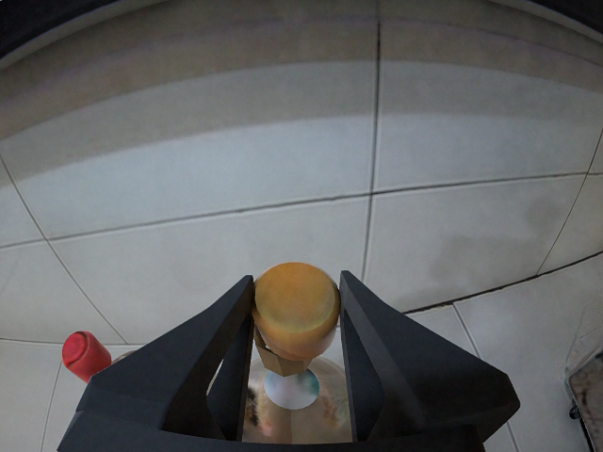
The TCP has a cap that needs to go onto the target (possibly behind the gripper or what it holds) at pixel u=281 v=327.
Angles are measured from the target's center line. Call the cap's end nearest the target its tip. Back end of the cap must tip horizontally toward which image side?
Left

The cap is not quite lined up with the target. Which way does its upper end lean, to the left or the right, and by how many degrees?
To the right, 3°

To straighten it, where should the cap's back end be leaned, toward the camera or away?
It should be leaned away from the camera.

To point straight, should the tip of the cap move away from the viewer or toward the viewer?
toward

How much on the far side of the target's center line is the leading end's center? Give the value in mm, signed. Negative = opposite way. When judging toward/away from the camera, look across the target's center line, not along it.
-2.0

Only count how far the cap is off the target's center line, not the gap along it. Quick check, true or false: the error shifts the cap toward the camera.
True

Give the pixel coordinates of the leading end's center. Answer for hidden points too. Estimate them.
(297, 324)

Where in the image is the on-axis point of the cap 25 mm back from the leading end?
(299, 300)

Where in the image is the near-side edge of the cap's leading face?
(304, 361)

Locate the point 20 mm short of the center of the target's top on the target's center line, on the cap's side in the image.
(275, 301)

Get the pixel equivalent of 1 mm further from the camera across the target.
1.9

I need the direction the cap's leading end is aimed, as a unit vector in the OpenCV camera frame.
[-0.03, 0.64, 0.77]

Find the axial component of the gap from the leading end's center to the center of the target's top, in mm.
3.4 mm

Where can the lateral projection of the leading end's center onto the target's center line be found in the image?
(280, 323)

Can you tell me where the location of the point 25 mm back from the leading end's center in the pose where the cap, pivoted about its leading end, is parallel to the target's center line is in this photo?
(293, 289)

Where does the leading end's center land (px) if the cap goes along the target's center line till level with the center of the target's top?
(298, 328)
